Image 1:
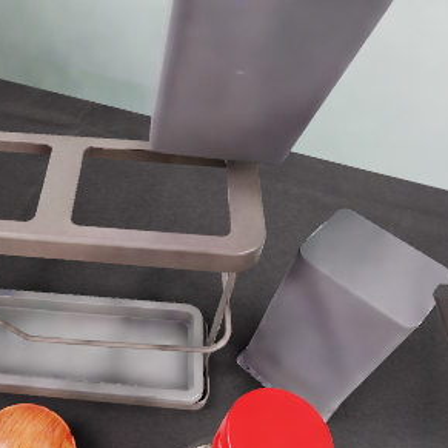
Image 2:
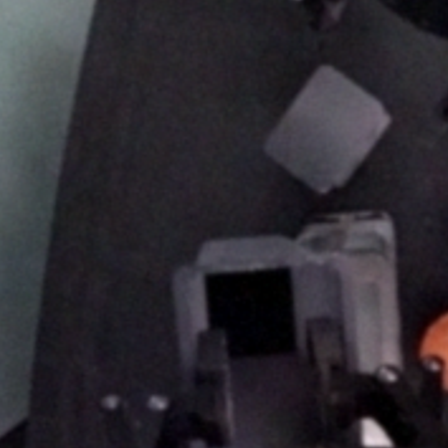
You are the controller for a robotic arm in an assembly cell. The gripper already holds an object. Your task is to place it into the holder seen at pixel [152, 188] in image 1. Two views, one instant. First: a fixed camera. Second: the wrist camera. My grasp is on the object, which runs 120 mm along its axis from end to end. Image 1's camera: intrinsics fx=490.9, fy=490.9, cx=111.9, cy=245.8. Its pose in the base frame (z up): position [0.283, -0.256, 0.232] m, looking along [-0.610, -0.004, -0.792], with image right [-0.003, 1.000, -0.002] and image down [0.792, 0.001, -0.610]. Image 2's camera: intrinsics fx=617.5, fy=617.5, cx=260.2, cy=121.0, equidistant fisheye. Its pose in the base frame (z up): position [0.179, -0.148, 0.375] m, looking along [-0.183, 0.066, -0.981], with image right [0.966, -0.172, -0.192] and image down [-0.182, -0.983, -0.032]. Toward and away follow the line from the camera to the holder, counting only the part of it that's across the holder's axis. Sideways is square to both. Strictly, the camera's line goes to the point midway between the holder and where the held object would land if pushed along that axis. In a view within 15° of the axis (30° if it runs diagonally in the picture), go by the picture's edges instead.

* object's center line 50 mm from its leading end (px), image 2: [256, 320]
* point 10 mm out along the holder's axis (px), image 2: [332, 350]
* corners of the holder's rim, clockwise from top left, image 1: [84, 146], [226, 154], [232, 237], [68, 225]
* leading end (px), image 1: [217, 118]
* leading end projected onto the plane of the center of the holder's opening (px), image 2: [252, 294]
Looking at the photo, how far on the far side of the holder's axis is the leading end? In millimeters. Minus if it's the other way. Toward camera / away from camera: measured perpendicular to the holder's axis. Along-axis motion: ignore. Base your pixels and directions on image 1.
40.2
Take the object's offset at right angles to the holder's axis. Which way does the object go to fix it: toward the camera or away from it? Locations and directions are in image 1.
Toward the camera, 40.2 mm.
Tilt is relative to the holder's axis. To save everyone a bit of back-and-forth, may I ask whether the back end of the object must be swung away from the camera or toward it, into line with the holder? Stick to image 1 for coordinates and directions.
Away
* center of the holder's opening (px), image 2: [334, 343]
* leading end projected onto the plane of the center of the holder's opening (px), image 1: [215, 131]
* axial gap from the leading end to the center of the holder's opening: 7.7 mm
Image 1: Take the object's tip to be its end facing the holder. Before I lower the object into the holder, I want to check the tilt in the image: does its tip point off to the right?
No
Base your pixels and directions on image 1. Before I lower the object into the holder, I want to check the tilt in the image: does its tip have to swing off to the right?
Yes
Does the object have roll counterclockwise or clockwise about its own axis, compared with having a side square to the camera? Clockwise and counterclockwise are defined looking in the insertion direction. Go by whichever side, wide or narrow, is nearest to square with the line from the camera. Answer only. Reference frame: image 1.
counterclockwise
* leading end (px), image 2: [249, 298]
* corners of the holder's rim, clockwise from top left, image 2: [282, 284], [378, 279], [384, 399], [291, 402]
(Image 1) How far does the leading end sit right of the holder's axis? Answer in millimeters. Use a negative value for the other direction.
22.7
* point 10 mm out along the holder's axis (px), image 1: [153, 170]
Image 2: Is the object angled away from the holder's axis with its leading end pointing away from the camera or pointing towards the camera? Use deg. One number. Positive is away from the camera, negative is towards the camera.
11
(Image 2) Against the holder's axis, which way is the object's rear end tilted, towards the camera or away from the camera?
towards
